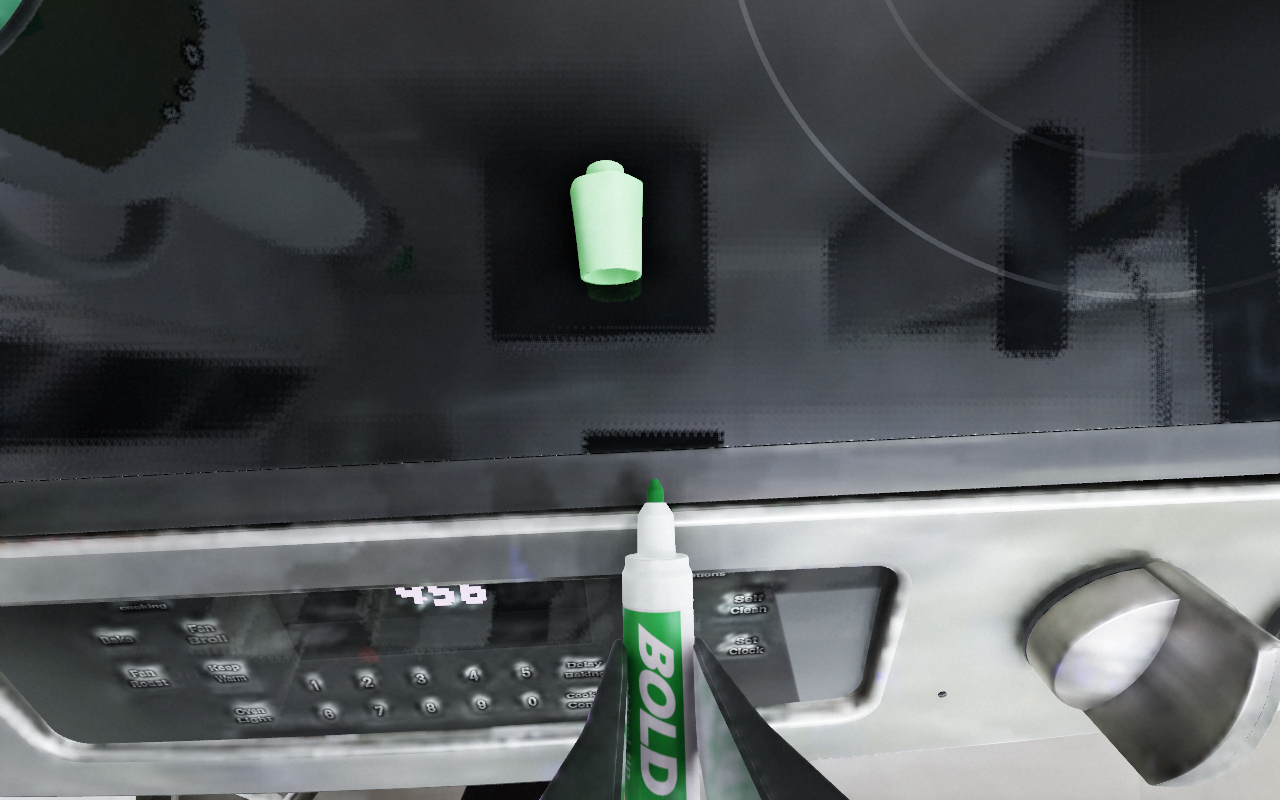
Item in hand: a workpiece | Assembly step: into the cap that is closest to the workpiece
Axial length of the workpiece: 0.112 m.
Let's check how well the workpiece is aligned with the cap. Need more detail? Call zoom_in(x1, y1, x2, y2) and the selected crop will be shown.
zoom_in(430, 230, 960, 760)
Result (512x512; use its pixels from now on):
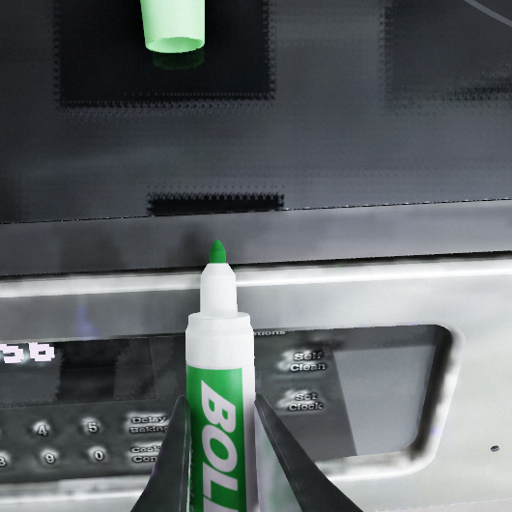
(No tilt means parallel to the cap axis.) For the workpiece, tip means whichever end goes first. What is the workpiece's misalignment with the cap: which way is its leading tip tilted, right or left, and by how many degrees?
Right, 2 degrees
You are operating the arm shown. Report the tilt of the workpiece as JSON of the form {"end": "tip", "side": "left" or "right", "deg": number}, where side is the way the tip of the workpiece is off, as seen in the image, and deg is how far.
{"end": "tip", "side": "right", "deg": 2}
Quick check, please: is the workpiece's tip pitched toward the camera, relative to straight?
No
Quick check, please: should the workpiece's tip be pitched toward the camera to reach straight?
Yes
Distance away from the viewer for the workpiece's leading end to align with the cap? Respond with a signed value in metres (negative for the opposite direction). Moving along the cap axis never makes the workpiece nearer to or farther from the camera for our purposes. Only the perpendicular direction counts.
-0.0015
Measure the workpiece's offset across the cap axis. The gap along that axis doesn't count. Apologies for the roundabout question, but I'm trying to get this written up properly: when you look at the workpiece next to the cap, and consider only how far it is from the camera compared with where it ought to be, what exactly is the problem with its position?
It's too far from the camera
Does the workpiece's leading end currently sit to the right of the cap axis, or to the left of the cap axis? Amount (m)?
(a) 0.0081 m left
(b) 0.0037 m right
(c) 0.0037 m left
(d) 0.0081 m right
d
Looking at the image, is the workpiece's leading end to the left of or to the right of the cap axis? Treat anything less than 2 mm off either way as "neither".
Right
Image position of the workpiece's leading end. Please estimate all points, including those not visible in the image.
(217, 240)
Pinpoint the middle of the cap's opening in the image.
(175, 45)
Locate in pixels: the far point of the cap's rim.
(176, 52)
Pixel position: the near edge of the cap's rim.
(173, 37)
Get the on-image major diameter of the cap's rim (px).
53
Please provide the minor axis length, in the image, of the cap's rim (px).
15
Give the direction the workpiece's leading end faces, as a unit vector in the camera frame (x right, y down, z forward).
[-0.02, -0.98, 0.20]
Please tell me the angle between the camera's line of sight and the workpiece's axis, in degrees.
88
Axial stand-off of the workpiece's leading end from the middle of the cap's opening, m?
0.0527 m
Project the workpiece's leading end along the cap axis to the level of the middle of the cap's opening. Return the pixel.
(205, 45)
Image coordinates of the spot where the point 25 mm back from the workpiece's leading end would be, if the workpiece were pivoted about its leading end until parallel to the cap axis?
(222, 334)
